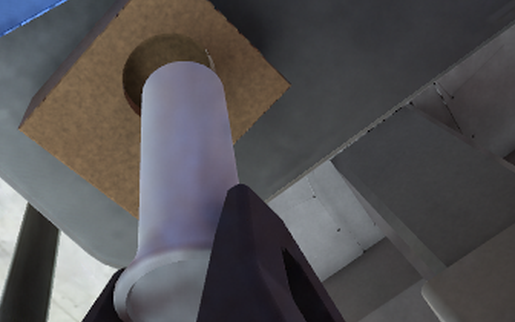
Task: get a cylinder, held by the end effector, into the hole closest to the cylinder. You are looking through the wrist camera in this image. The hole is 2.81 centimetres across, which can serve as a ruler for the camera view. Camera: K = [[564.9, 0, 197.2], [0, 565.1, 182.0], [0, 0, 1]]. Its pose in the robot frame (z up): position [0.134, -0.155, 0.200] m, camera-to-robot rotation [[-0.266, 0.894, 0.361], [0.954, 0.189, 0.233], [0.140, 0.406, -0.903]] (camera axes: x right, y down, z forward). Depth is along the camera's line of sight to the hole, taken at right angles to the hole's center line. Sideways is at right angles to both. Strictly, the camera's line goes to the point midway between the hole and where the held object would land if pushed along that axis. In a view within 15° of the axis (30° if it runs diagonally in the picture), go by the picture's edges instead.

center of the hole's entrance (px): x=169, y=81
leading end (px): x=183, y=95
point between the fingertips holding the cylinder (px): x=194, y=245
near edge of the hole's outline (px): x=151, y=36
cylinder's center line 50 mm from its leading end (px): x=192, y=237
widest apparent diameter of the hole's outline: 95 px
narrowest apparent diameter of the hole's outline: 92 px
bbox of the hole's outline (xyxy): [122, 33, 216, 126]
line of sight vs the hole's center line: 15°
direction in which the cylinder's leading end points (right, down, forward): [-0.06, -0.70, 0.71]
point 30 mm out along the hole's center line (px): x=181, y=110
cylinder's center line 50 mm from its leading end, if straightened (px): x=213, y=165
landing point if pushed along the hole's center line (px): x=176, y=79

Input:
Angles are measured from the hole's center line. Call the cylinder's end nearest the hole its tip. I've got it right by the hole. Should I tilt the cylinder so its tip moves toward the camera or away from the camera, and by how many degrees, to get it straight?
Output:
Tip away from the camera, 18°

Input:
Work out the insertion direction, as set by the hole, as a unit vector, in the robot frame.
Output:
[0.00, 0.00, -1.00]

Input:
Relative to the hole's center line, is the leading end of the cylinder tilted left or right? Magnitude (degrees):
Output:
right, 11°

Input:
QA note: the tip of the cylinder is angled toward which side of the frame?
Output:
Right

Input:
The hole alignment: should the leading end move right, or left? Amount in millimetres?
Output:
left, 2.0 mm

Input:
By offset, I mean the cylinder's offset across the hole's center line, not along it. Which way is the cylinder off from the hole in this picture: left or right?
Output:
right

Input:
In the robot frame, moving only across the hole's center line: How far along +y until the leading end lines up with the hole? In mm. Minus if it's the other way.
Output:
-1.8

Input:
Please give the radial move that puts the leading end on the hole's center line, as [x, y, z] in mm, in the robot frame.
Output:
[1.0, -1.8, 0.0]
